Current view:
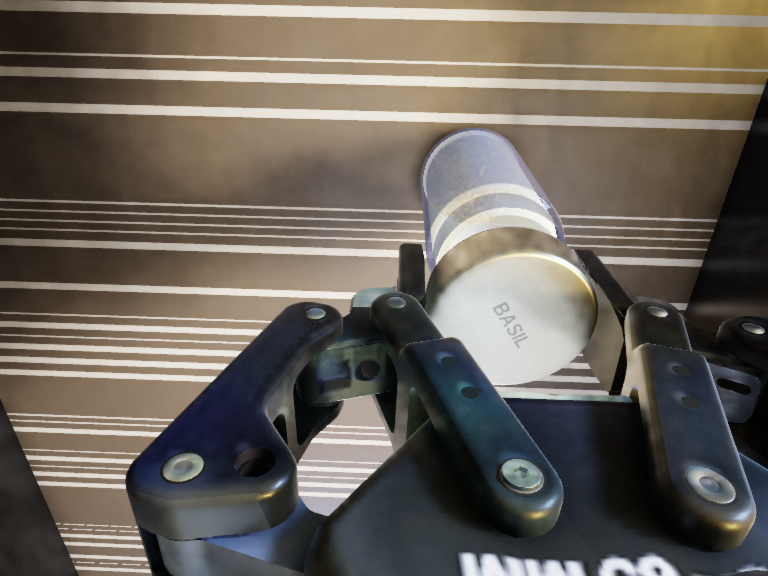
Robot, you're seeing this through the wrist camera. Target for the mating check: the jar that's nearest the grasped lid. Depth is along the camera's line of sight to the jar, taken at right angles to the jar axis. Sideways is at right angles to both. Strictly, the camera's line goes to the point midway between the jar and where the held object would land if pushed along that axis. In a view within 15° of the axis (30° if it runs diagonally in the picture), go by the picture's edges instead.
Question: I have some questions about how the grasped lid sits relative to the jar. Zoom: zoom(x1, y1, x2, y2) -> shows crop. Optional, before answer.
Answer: zoom(290, 70, 600, 380)
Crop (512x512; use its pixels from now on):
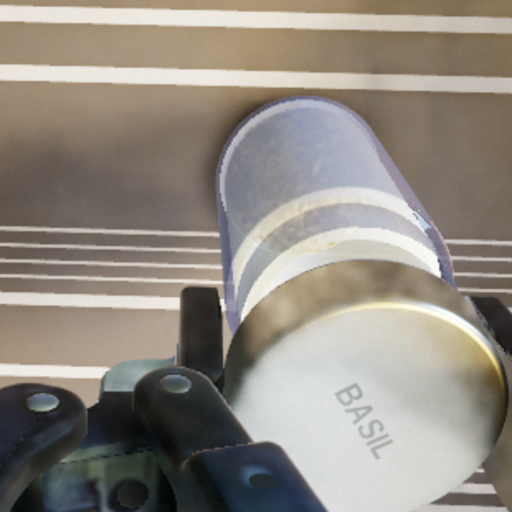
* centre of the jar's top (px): (339, 301)
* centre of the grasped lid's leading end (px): (352, 373)
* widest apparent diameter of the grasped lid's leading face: 265 px
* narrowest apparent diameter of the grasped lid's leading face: 211 px
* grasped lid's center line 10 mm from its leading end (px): (362, 407)
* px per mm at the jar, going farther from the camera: 4.6
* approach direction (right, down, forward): [0.03, -0.50, 0.87]

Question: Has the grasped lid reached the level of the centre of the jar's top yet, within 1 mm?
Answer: no
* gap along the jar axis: 21.3 mm
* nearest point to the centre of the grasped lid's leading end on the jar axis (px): (358, 355)
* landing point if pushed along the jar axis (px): (335, 317)

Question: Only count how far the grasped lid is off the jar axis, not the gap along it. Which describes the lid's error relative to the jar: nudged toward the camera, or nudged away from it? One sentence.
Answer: It's nudged away from the camera.

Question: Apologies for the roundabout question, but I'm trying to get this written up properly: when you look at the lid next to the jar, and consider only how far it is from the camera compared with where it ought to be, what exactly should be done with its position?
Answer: Move it closer to the camera

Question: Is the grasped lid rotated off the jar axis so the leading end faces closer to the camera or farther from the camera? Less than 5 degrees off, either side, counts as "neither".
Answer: neither
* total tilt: 3.9 degrees
